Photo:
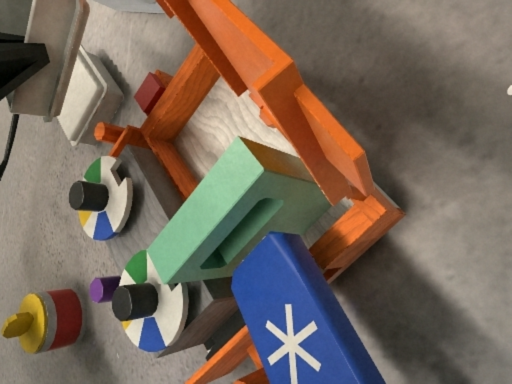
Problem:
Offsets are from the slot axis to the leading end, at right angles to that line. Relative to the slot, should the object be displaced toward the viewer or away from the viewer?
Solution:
Toward the viewer
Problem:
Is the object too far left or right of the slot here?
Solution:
right
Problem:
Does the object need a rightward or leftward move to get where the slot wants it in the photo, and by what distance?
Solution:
Leftward, 2.2 mm
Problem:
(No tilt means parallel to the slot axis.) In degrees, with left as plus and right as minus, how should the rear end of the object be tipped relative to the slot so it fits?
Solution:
-7°
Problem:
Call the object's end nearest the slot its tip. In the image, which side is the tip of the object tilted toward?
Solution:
Right
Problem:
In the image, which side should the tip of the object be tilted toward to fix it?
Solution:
Left
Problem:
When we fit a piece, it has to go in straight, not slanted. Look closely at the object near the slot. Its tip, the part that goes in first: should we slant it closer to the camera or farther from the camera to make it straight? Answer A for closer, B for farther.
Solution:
A
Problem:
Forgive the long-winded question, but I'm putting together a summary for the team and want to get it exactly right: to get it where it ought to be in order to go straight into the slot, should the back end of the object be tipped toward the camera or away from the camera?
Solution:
Away
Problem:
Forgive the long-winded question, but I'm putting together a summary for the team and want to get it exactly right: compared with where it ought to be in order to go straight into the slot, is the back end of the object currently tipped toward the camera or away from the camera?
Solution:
Toward
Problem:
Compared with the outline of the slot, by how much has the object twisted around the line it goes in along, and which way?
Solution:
Anticlockwise, 7°.
